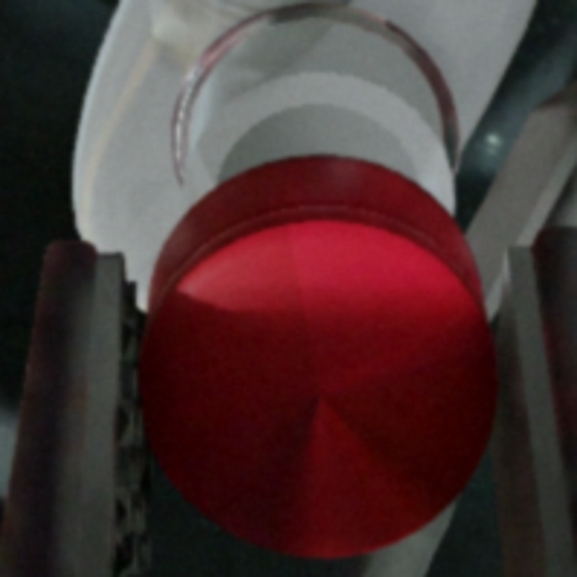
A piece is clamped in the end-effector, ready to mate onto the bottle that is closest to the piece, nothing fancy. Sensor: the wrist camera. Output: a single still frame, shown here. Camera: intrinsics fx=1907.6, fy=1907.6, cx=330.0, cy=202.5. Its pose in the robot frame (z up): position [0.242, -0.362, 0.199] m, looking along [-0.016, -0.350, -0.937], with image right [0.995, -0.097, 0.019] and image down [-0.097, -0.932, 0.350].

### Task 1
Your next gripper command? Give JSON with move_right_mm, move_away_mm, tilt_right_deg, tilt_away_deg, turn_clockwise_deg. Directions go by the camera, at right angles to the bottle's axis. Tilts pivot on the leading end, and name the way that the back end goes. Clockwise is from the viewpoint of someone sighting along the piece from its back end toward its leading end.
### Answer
{"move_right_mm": 0.4, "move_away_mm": -8.3, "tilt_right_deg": 0, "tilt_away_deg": 3, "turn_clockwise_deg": 0}
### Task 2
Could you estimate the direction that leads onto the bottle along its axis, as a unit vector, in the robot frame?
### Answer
[0.00, 0.00, -1.00]
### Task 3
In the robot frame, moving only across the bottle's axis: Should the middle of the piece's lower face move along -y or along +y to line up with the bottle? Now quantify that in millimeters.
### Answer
+y, 8.3 mm
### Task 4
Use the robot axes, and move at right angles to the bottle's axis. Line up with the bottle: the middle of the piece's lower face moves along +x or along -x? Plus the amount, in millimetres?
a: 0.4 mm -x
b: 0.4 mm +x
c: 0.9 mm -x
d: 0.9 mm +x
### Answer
d
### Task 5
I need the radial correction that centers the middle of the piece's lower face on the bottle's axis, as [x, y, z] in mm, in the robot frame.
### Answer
[0.9, 8.3, 0.0]
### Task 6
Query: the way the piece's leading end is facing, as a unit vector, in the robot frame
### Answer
[-0.01, -0.05, -1.00]
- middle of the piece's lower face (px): (317, 317)
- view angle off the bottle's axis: 20.5 deg
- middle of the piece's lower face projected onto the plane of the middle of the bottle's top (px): (316, 288)
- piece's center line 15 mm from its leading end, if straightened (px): (319, 391)
